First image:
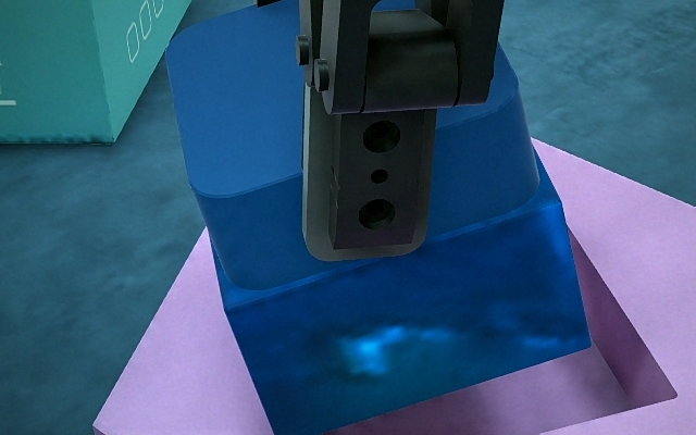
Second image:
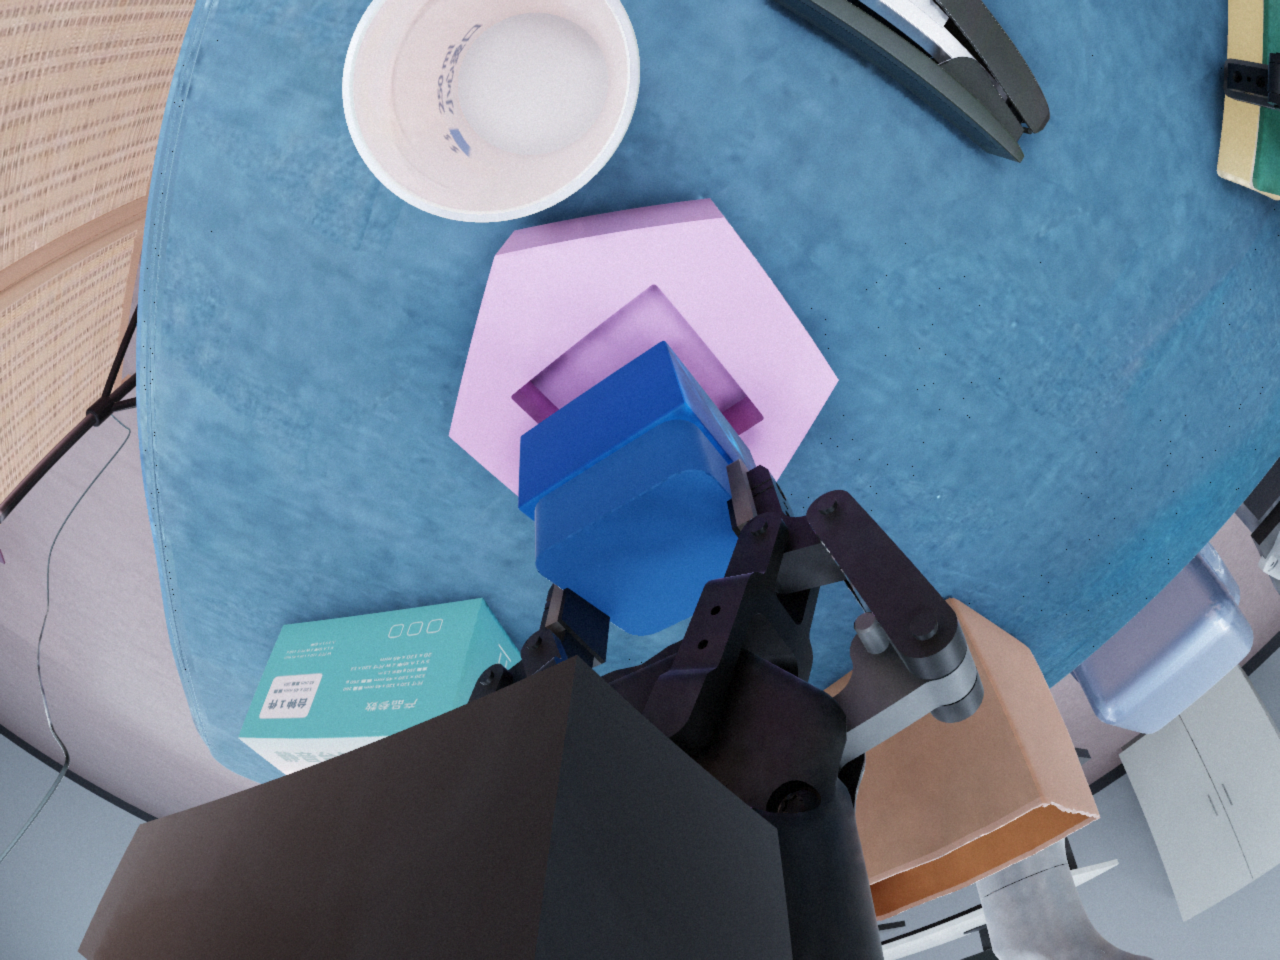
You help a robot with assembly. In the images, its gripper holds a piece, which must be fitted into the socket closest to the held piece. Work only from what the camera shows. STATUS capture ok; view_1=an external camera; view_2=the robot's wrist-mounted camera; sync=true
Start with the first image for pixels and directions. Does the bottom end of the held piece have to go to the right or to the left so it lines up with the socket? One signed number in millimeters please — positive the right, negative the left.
+11.0
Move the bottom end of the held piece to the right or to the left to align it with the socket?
Right
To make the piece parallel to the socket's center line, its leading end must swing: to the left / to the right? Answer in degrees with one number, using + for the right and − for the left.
-8
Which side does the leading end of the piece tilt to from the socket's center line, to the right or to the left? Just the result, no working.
Right
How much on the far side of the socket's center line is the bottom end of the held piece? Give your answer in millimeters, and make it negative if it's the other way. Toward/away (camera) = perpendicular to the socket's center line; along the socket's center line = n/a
+5.2
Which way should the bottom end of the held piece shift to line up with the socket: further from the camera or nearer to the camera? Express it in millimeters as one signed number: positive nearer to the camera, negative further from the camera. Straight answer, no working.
+5.2
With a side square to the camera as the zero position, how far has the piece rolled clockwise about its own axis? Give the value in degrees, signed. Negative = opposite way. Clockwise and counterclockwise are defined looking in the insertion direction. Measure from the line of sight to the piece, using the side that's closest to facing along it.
-1
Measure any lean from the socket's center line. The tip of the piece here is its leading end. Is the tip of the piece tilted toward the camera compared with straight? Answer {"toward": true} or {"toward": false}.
{"toward": false}
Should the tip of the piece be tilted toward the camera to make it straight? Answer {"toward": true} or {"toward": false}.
{"toward": true}
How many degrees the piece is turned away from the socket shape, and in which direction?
4° clockwise
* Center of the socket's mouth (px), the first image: [456, 332]
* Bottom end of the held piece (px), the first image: [401, 295]
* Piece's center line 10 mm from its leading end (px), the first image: [390, 260]
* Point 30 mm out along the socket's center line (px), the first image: [446, 218]
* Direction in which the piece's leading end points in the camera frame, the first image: [0.24, 0.75, 0.61]
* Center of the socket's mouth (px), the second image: [639, 406]
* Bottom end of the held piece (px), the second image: [639, 443]
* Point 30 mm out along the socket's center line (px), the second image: [640, 450]
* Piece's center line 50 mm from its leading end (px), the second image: [659, 541]
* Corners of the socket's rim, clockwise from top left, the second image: [509, 397], [654, 282], [765, 418], [627, 507]
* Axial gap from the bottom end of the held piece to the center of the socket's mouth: 7.4 mm
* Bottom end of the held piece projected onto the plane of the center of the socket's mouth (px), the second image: [639, 433]
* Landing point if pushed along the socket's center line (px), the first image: [403, 322]
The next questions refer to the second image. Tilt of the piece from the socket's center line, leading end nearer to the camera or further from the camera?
Nearer
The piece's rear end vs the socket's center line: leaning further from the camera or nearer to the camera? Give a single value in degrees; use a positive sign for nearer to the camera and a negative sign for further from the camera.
-6
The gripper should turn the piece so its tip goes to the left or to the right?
So the tip goes to the right.
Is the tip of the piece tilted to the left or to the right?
The tip is tilted to the left.
